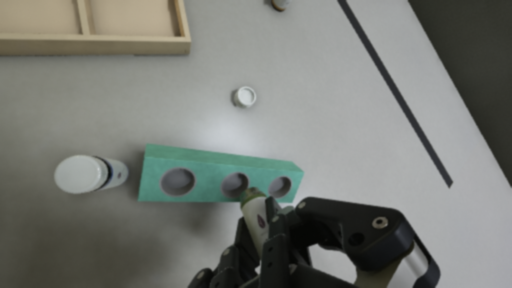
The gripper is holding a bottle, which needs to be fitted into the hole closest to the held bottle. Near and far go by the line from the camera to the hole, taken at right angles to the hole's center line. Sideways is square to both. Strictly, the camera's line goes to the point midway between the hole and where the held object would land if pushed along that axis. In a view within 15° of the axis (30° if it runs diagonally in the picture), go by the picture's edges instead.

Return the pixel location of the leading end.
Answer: [249, 193]

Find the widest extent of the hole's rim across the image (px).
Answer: 28 px

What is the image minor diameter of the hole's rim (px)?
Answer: 22 px

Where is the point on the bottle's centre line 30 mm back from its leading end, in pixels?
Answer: [263, 225]

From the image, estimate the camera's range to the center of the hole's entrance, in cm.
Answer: 18.9 cm

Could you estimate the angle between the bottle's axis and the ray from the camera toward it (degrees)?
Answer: 60°

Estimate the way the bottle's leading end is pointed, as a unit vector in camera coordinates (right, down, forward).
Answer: [-0.38, -0.65, 0.66]

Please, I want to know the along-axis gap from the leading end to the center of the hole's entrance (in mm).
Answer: 12.2 mm

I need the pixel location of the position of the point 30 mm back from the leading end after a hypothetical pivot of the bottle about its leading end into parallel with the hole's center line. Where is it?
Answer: [264, 217]

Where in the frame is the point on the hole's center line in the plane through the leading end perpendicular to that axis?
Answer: [239, 193]

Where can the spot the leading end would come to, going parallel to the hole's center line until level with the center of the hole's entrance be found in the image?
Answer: [245, 186]

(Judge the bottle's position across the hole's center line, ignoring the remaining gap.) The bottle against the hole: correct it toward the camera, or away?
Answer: toward the camera

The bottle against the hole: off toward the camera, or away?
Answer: away

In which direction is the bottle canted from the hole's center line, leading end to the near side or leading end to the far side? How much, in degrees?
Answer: Near side, 18°

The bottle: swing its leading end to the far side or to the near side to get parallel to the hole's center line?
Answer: Far side
